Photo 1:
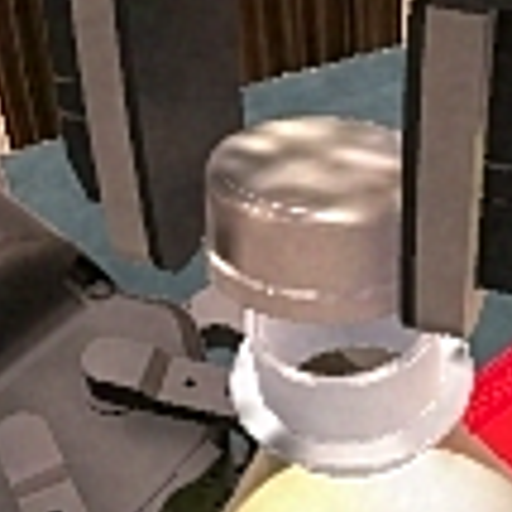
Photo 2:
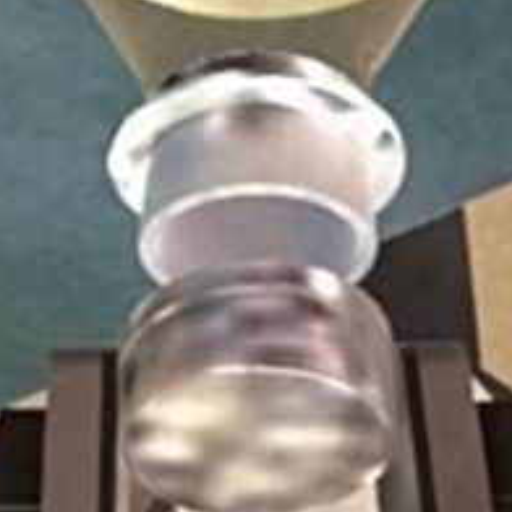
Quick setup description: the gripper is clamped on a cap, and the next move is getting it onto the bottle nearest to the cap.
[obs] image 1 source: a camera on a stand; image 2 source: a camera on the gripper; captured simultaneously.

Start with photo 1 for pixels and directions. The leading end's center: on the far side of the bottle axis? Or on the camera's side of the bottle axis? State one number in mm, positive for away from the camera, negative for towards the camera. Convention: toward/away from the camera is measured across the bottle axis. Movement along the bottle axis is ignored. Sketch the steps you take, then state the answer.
Photo 1: leading end at (324, 259), bottle at (342, 310)
Photo 2: leading end at (255, 353), bottle at (257, 254)
Let g be the gap along the axis, d the offset away from photo 1's camera, and s the offset to the right in photo 1
s ≈ -1.4 mm
In photo 1 it looks 6.0 mm out along the axis: 0.73 g + 0.68 d + 0.01 s = 6.0
In photo 2 it looks 10.1 mm out along the axis: 0.85 g - 0.49 d - 0.19 s = 10.1
Solving: g = 10.3 mm, d = -2.2 mm
=> -2.2

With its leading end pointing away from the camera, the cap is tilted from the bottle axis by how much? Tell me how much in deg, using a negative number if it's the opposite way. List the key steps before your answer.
If it were straight, the cap would be seen about 50° from end-on
It's seen about 61° from end-on
Its back end leans 61 - 50 = 11° away from the camera, so its leading end points towards the camera
=> -11

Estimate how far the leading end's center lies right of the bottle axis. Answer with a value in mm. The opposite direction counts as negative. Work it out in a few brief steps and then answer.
Leading end at (324, 259), bottle at (342, 310)
Gap along the axis ≈ 10.3 mm
Pushed straight on, it lands at (332, 323)
Its miss has a component of 10.9 px left
Scale that way ≈ 8.05 px/mm
Offset = 10.9 / 8.05 = 1.4 mm
=> -1.4

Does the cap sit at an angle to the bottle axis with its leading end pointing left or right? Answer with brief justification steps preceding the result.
Leading end at (324, 259)
10 mm back along its center line: (325, 179)
If it were straight, that would be at (316, 188)
The difference has a component of 9.9 px right
At about 8.94 px/mm, that's 9.9 / 8.94 = 1.1 mm
Its back end leans asin(1.1 / 10) = 6° that way, so its leading end points left
=> Left

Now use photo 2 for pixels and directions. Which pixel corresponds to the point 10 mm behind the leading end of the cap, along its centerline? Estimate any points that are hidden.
(259, 431)

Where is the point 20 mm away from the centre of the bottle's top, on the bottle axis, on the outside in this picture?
(260, 429)

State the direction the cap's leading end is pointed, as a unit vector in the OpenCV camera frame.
[-0.03, -0.81, 0.59]

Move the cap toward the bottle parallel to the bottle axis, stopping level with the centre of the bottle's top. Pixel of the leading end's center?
(253, 267)
